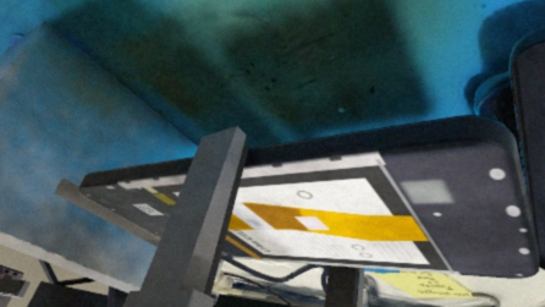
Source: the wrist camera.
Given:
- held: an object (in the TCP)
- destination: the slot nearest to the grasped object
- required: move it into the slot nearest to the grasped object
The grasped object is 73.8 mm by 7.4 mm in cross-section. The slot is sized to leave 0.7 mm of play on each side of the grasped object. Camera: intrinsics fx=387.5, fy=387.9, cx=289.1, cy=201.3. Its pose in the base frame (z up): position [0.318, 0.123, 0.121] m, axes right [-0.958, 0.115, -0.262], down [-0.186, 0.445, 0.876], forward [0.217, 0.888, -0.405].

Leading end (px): (142, 219)
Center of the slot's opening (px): (124, 220)
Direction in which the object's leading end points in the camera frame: [-0.81, 0.03, 0.59]
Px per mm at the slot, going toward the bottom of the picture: 1.9
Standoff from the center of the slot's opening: 24.5 mm
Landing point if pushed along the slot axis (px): (116, 220)
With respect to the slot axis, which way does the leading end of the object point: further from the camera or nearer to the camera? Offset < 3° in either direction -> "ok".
ok
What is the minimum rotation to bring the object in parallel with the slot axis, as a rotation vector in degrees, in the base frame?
[0, 0, 0]
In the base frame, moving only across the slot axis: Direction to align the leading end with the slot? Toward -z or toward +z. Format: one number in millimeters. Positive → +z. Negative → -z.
-1.8
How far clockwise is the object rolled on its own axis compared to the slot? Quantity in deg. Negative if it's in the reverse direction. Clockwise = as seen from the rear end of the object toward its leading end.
0
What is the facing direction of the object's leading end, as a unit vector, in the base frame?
[0.89, 0.45, 0.00]
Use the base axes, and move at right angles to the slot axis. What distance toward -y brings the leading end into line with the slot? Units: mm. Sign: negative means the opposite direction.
-3.7
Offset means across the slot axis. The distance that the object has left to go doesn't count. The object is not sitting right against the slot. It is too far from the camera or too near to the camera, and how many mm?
Too near to the camera, by 4.5 mm.
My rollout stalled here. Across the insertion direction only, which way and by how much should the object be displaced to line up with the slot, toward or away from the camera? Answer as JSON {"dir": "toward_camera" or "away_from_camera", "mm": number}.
{"dir": "away_from_camera", "mm": 4.5}
